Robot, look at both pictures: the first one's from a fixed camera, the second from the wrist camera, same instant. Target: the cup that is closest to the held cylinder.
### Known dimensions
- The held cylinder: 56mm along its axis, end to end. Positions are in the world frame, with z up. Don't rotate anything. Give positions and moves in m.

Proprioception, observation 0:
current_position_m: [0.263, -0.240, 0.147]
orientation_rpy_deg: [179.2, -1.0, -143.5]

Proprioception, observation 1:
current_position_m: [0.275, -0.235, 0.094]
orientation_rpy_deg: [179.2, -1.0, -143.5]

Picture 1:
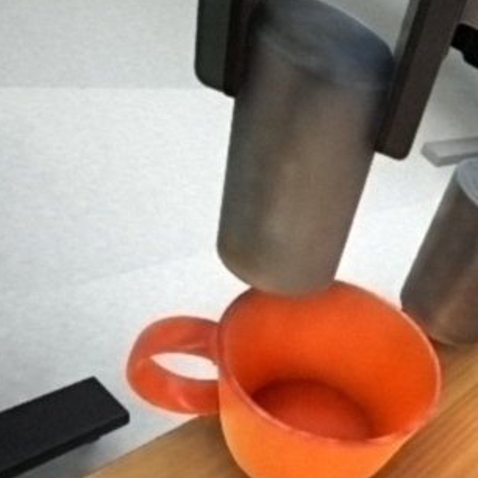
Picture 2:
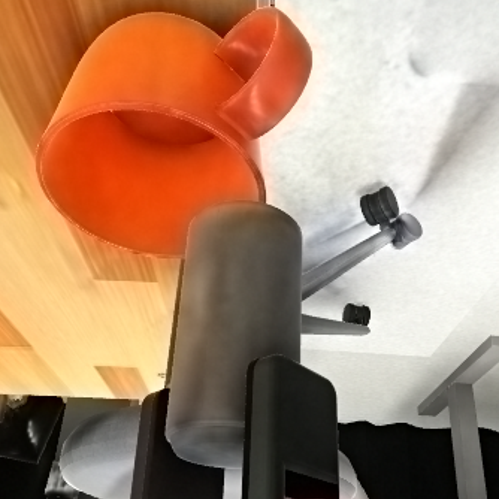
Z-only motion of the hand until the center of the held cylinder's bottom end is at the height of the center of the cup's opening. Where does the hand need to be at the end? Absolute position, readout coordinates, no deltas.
[0.275, -0.235, 0.082]
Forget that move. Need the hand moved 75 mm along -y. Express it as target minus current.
[0.000, -0.075, 0.000]
